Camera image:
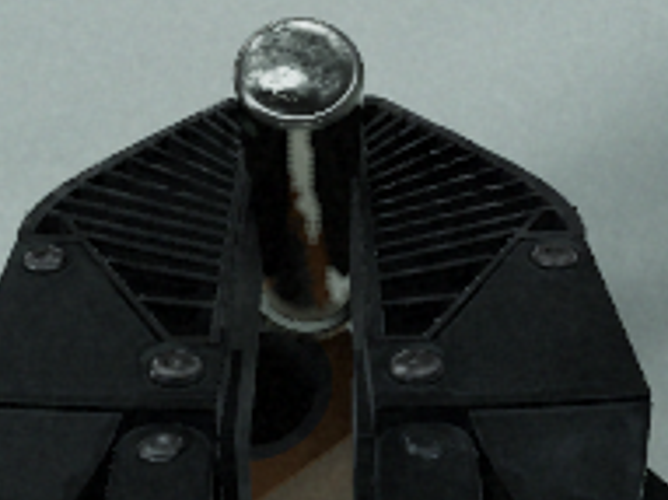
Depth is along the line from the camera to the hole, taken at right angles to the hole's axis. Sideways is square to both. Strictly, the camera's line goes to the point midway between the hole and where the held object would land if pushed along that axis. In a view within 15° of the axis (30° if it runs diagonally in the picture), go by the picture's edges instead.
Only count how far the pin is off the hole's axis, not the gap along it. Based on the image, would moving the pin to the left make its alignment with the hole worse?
No

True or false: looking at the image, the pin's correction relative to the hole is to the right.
False

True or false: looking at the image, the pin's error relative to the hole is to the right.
True

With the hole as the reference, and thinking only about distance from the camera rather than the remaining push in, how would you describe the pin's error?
Further from the camera than the target

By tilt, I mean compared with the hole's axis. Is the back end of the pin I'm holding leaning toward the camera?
Yes.

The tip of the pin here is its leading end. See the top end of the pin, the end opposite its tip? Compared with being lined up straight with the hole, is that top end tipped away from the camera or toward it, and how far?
Toward the camera, 15 degrees.

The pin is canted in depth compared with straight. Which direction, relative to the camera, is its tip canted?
Away from the camera

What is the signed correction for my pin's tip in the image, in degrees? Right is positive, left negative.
8°

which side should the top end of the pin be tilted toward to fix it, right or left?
left

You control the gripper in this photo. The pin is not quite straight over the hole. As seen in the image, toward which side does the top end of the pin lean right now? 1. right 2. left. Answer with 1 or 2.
1
